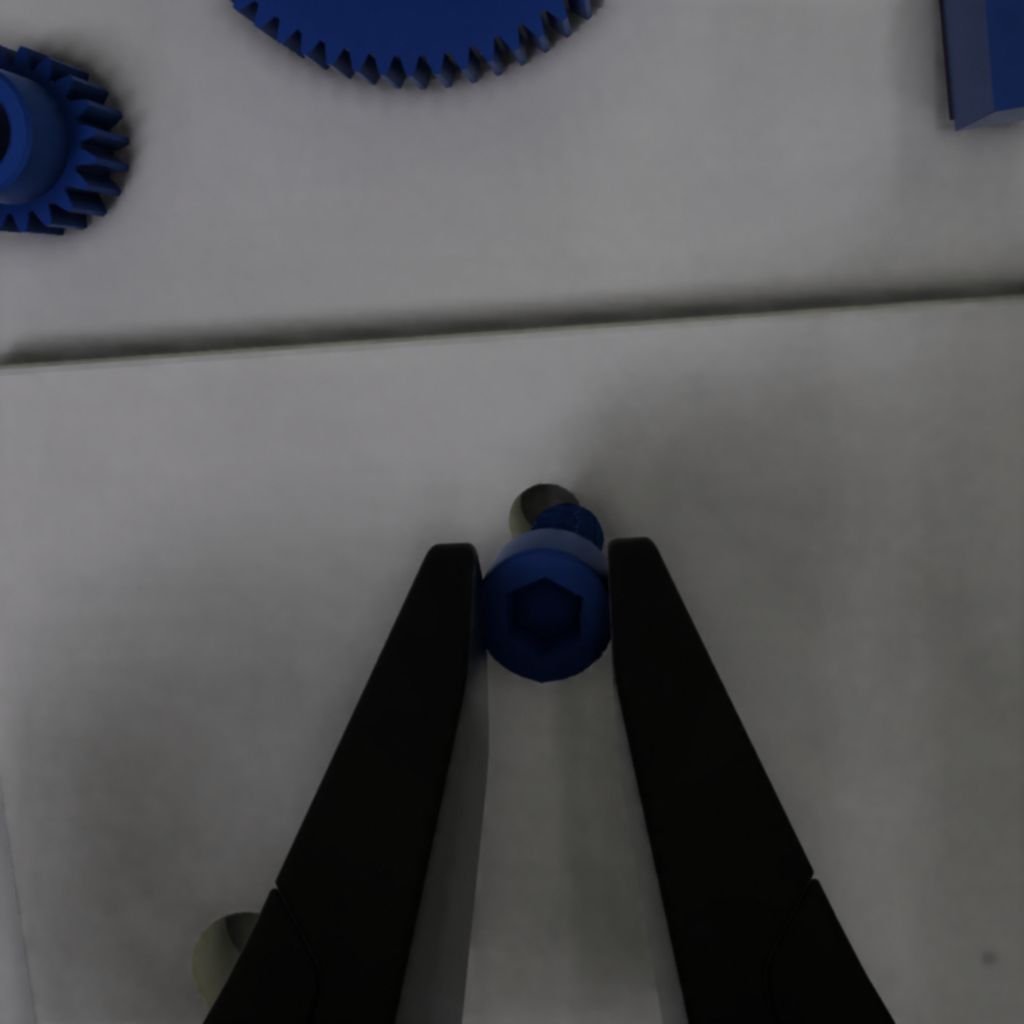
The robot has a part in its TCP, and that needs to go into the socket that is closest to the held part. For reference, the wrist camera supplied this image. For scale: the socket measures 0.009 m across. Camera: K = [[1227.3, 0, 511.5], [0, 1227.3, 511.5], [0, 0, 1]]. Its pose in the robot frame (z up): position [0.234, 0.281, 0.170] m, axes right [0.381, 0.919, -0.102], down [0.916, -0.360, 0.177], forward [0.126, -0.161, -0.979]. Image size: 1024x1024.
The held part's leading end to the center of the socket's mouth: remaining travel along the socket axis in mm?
Can't tell exactly from nearly end-on: probably 7 to 23 mm. A look from the side would settle it.

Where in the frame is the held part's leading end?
(567, 537)

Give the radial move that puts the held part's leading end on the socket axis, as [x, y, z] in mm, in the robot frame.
[-1.2, -2.8, 0.0]

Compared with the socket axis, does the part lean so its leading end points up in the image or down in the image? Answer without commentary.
up

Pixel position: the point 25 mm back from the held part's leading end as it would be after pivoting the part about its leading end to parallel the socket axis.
(551, 590)

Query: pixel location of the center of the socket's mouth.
(546, 520)

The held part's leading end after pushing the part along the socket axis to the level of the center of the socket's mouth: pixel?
(571, 521)

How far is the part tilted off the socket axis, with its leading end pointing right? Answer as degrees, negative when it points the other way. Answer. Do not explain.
1.0

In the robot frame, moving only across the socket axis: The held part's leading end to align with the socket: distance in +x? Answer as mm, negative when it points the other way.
-1

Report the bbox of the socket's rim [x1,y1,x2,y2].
[509, 484, 583, 557]

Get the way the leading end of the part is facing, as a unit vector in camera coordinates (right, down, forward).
[0.12, -0.24, 0.96]
